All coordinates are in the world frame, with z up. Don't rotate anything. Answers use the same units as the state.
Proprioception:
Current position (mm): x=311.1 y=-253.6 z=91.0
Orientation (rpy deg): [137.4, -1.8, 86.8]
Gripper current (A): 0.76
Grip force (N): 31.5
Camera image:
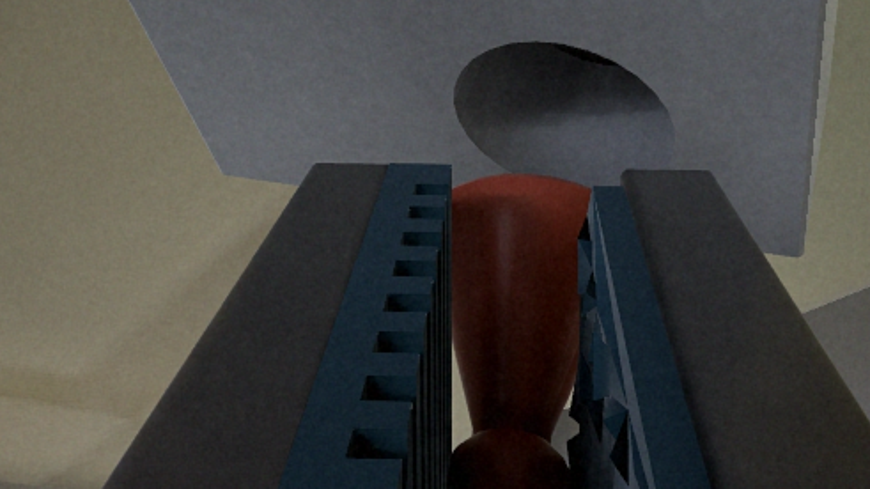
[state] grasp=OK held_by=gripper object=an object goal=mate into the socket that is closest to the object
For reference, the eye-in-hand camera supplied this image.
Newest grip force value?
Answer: 31.5 N
